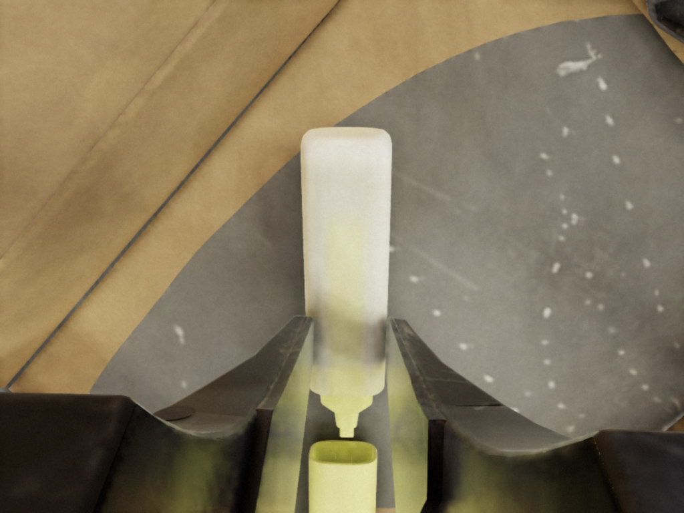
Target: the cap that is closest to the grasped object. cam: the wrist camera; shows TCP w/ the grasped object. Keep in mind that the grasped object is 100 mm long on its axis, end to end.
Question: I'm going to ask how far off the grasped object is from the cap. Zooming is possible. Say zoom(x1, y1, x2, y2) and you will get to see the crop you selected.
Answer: zoom(230, 313, 430, 513)
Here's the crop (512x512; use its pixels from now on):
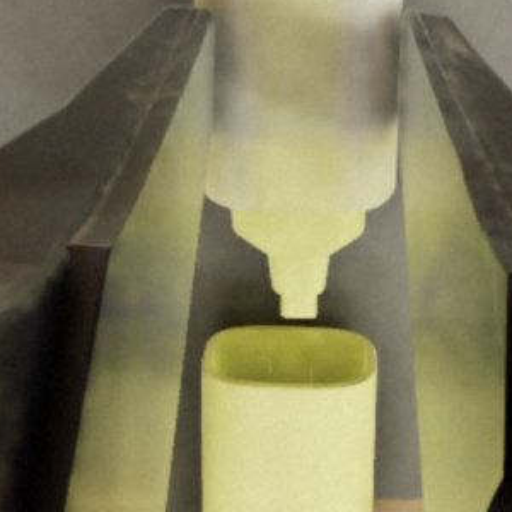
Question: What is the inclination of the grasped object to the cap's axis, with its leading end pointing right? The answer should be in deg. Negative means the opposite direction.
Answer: 1
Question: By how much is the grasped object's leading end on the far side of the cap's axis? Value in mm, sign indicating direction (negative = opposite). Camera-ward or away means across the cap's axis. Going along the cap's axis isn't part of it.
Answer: -7.6
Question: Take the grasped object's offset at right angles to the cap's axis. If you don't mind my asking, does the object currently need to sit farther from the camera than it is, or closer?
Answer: farther
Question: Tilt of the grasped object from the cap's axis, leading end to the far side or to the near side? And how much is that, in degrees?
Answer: 16 degrees to the far side
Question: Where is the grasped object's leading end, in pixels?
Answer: (298, 314)
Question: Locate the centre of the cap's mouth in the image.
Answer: (289, 355)
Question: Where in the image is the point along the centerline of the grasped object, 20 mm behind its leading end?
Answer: (298, 191)
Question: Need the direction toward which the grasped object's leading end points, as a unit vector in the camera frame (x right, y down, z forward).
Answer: [0.00, 0.91, 0.42]
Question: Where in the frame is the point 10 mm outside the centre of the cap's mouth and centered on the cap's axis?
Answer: (290, 287)
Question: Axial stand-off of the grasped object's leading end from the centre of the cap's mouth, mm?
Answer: 10.1 mm
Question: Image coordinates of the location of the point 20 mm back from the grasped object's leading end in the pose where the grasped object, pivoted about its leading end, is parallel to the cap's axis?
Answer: (300, 167)
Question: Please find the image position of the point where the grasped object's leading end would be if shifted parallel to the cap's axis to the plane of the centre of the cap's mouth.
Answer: (297, 387)
